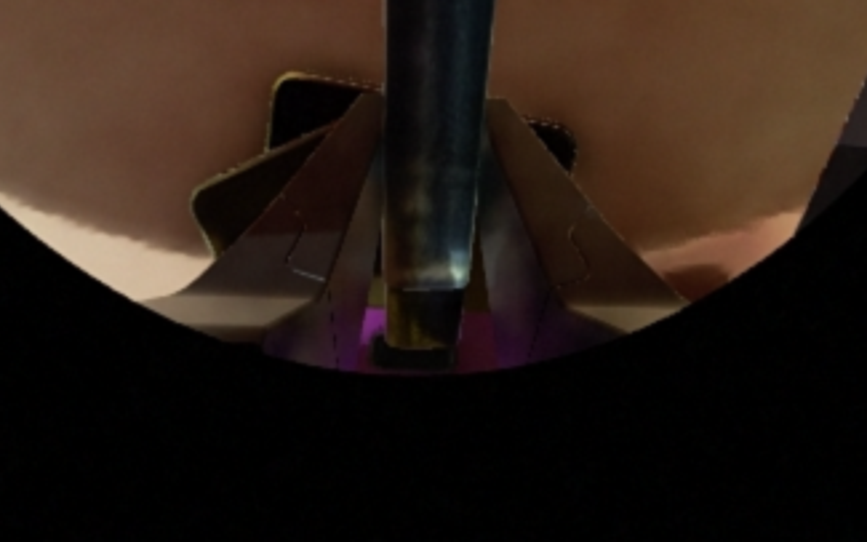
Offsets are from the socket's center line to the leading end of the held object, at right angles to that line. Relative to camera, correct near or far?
Far
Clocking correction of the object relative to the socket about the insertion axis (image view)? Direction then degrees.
CW 5 deg
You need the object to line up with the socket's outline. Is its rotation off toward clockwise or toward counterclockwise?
It's off toward counterclockwise.
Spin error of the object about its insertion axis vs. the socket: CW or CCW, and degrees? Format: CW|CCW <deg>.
CCW 5
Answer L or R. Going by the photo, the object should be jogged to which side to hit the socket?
L
